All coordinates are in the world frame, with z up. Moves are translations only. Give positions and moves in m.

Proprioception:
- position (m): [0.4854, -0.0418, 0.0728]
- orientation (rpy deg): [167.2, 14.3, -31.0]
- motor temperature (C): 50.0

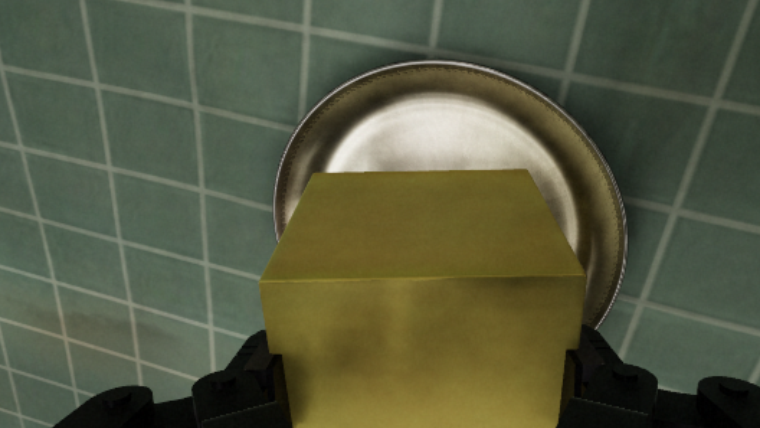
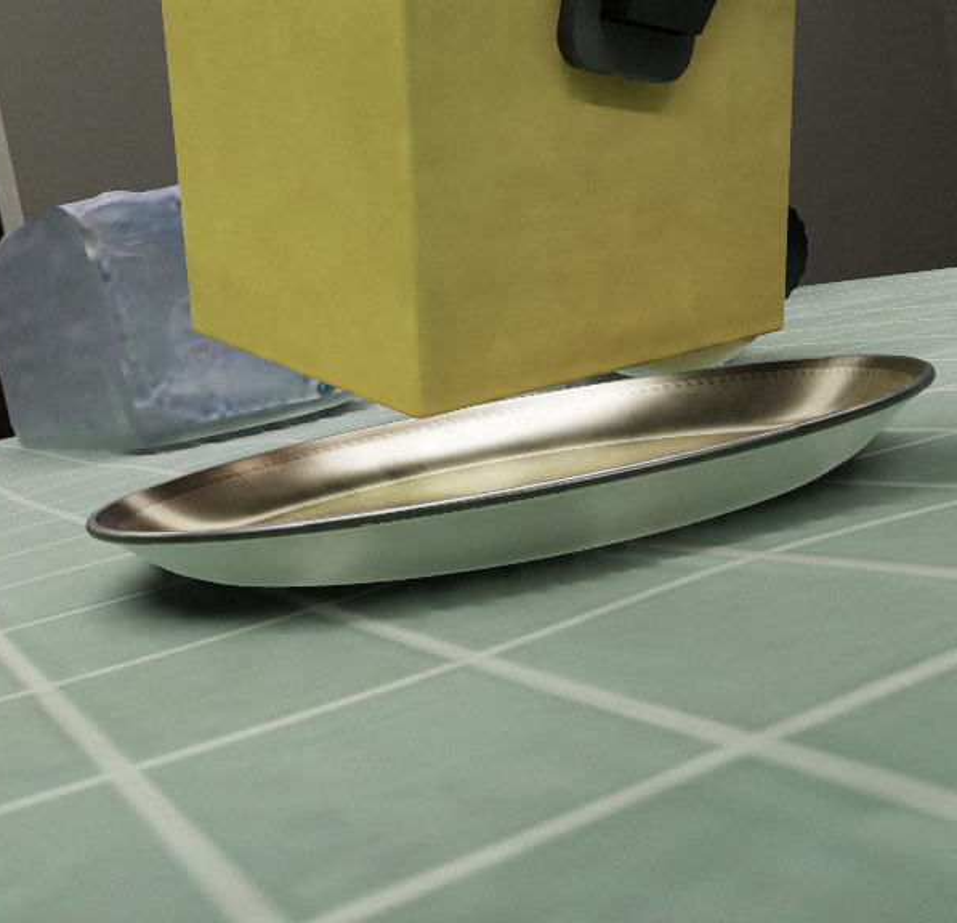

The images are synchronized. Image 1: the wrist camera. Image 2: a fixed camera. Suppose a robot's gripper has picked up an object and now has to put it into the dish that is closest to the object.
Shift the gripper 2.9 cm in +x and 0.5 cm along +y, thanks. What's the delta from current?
[0.0290, 0.0050, 0.0000]
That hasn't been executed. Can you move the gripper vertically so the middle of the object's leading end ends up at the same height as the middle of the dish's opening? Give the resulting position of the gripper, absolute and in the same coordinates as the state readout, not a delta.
[0.4854, -0.0418, 0.0548]
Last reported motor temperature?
50.0 C
